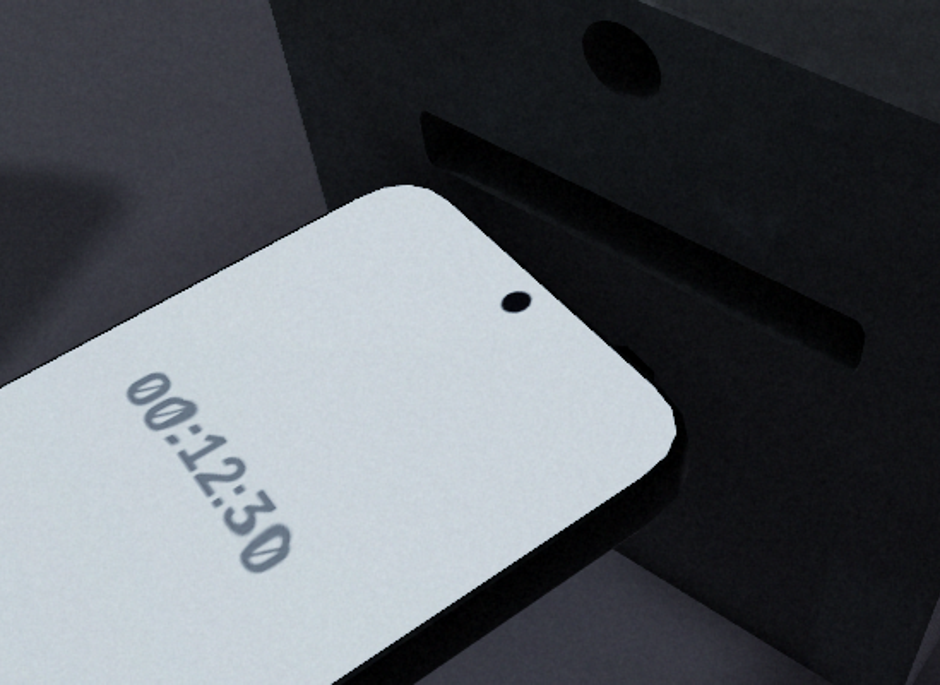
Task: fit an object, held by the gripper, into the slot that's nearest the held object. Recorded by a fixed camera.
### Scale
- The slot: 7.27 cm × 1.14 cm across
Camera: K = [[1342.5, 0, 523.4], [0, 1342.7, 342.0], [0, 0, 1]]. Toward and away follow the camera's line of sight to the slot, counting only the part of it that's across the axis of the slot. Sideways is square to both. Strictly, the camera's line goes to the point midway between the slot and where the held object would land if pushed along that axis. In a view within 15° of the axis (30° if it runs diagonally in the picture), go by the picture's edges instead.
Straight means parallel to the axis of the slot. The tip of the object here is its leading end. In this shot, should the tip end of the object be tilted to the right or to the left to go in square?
It should be tilted to the left.
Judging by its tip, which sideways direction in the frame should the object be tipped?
Left
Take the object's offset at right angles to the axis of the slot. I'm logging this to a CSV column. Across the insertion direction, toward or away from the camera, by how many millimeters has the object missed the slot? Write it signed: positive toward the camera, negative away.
-7.5
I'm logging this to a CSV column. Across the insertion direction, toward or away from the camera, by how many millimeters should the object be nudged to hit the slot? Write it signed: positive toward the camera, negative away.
7.5
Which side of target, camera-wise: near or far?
Far.
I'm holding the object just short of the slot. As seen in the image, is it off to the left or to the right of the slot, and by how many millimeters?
To the left, 0.8 mm
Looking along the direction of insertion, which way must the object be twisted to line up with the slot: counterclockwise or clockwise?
clockwise
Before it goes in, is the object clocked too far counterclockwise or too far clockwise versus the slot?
counterclockwise
